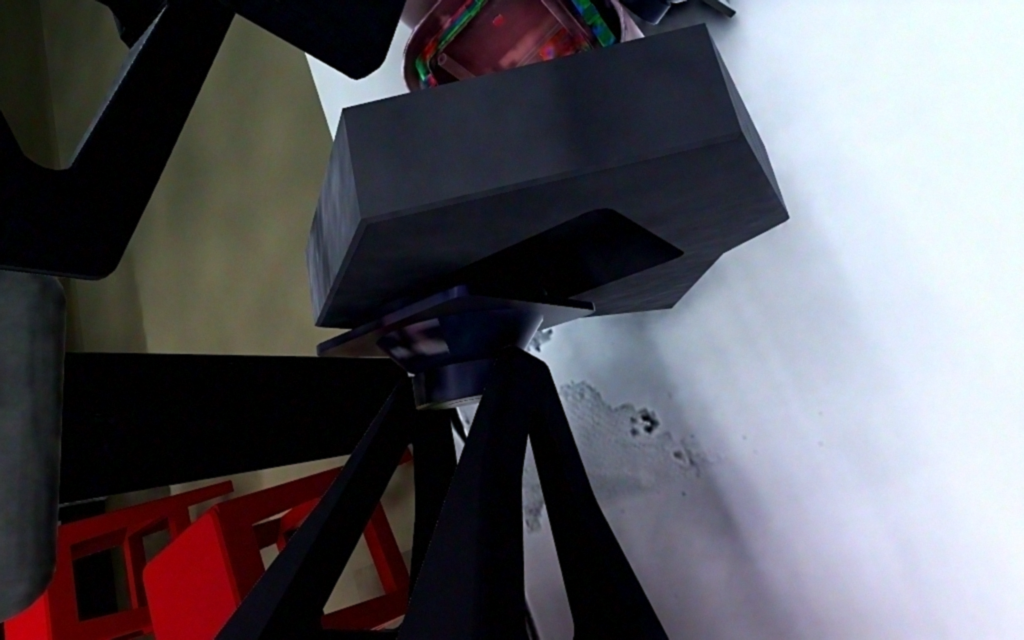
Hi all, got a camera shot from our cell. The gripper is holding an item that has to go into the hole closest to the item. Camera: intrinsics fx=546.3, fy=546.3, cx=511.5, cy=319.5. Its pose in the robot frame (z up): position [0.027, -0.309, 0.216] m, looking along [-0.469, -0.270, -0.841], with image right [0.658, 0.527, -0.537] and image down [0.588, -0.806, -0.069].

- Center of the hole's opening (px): [550, 274]
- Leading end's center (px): [456, 306]
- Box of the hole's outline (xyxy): [393, 204, 688, 315]
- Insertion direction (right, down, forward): [-0.21, -0.95, 0.21]
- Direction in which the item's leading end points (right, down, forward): [-0.18, -0.96, 0.20]
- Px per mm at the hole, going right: 4.1
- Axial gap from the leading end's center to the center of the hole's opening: 1 mm
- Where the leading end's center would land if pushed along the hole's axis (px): [456, 304]

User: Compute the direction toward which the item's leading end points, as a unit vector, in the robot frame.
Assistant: [-0.78, 0.63, -0.01]

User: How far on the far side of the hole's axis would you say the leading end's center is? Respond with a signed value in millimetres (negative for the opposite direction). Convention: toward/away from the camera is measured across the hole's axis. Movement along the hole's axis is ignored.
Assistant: +8

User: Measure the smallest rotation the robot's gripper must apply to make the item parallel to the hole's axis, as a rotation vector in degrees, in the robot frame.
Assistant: [0, 0, 2]

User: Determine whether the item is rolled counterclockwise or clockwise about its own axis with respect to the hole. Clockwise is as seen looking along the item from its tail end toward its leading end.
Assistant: Counterclockwise

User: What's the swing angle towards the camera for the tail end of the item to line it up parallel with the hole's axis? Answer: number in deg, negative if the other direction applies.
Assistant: +1

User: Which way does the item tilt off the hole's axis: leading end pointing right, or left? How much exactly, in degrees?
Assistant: 2° right

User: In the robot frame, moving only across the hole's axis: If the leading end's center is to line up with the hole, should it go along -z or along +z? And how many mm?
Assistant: 6 mm -z
